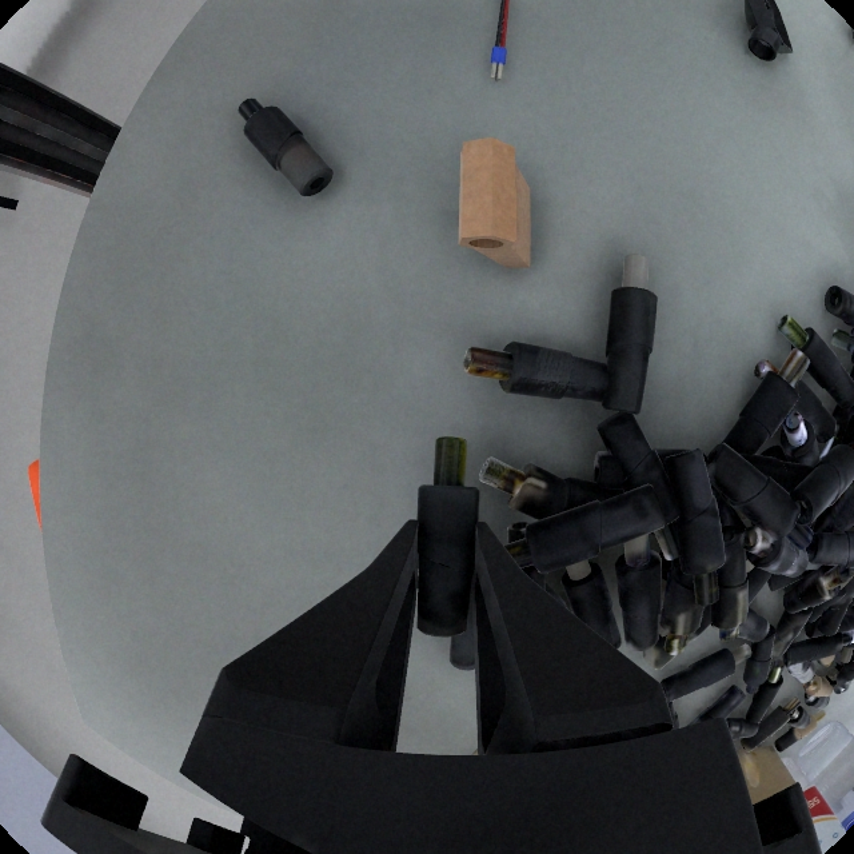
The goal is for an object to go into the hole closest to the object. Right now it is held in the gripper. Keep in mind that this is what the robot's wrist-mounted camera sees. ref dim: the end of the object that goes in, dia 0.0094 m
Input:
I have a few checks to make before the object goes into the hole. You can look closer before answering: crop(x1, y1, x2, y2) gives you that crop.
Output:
crop(270, 180, 660, 570)
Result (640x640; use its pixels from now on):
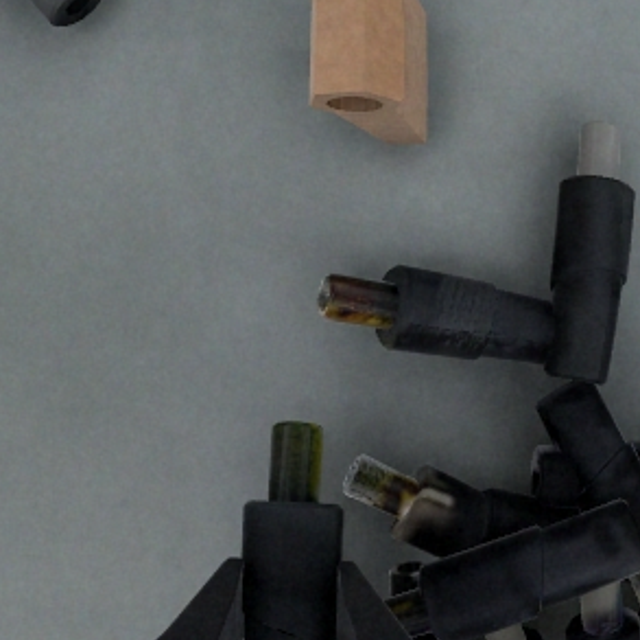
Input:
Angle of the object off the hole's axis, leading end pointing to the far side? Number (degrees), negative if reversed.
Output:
+20
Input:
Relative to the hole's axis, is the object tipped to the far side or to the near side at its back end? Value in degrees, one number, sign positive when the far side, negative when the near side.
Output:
-20
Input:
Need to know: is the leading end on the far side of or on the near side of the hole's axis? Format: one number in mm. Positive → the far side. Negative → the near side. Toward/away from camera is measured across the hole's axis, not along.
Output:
+1
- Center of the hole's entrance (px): (354, 104)
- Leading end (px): (297, 424)
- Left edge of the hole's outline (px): (325, 103)
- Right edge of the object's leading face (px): (323, 425)
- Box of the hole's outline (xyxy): [326, 96, 383, 111]
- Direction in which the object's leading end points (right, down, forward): [0.05, -0.99, 0.16]
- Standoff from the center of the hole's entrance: 57 mm
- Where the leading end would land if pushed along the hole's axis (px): (309, 103)
